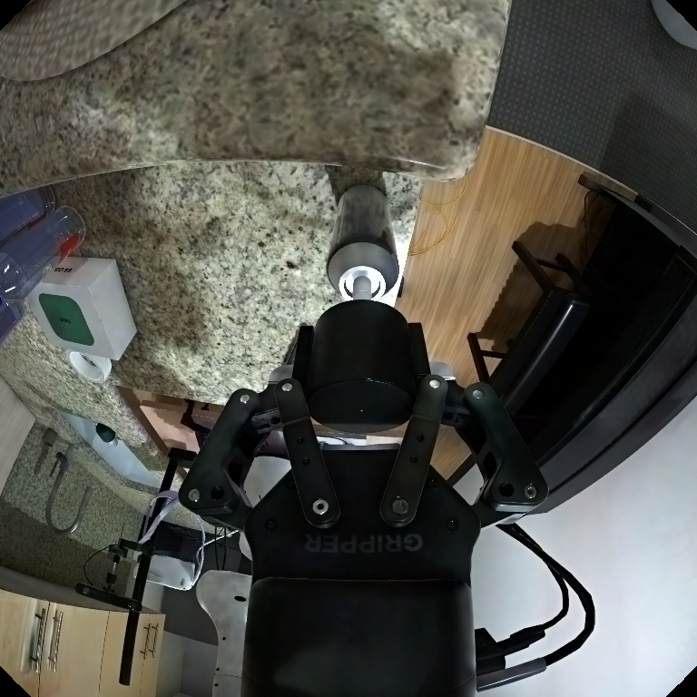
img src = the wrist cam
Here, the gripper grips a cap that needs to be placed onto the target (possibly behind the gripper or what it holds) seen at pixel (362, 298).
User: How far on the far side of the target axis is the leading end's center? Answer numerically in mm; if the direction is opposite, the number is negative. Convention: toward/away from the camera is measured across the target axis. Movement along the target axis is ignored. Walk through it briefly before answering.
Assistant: Leading end at (362, 334), target at (362, 298)
Gap along the axis ≈ 32.2 mm
Pushed straight on, it lands at (362, 299)
Its miss has a component of 0.6 px away from the camera
Scale that way ≈ 1.31 px/mm
Offset = 0.6 / 1.31 = 0.5 mm
Answer: 0.5
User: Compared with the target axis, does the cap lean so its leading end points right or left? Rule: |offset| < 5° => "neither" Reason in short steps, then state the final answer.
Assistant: Leading end at (362, 334)
30 mm back along its center line: (361, 380)
If it were straight, that would be at (361, 377)
The difference has a component of 0.1 px right
At about 2.09 px/mm, that's 0.1 / 2.09 = 0.0 mm
Its tail end leans asin(0.0 / 30) = 0° that way
Answer: neither
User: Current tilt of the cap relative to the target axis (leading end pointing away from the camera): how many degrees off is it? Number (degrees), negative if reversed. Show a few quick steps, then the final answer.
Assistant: If it were straight, the cap would be seen about 42° from end-on
It's seen about 48° from end-on
Its tail end leans 48 - 42 = 6° away from the camera, so its leading end points toward the camera
Answer: -6
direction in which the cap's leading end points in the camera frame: [0.04, -0.77, 0.64]
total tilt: 6°
